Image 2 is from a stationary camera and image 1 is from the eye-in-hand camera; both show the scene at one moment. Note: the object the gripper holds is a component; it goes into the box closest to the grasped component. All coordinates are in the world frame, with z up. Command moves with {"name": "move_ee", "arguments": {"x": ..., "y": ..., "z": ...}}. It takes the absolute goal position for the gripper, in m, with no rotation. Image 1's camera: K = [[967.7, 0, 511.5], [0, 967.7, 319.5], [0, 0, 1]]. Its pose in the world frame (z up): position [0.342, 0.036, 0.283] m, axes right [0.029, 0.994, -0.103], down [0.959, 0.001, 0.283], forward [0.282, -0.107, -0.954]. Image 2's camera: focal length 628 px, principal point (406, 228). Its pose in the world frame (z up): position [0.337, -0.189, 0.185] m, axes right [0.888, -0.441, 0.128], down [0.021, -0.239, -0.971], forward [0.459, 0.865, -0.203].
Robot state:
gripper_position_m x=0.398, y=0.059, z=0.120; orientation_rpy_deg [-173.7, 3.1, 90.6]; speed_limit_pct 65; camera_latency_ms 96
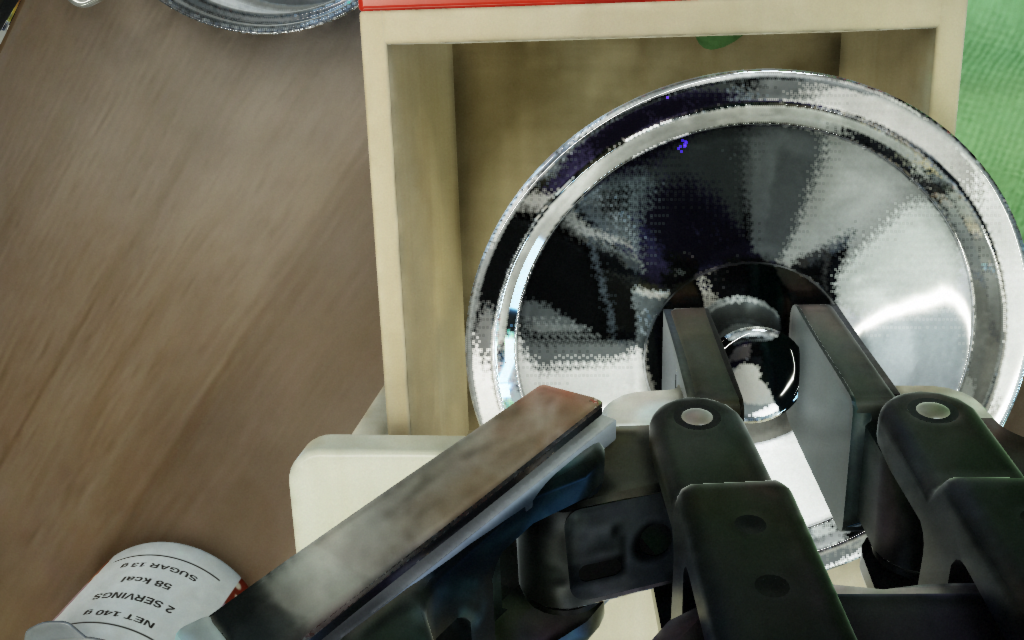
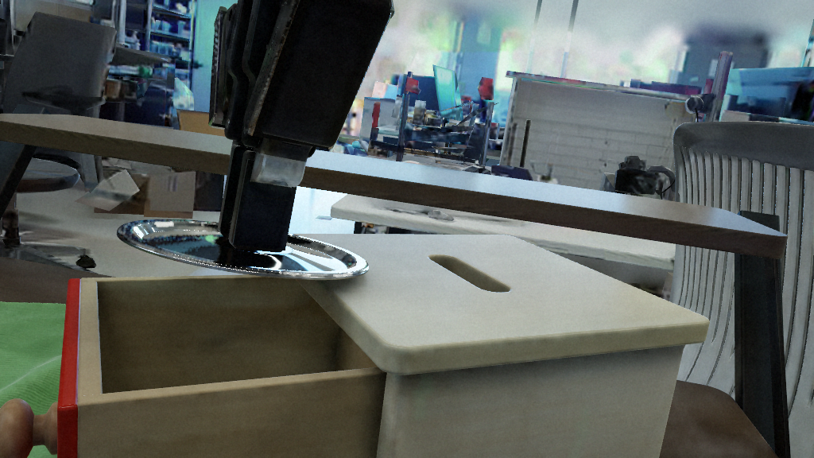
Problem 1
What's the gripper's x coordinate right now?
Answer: 0.398

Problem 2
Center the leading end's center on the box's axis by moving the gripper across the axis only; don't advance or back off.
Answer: {"name": "move_ee", "arguments": {"x": 0.400, "y": 0.044, "z": 0.120}}
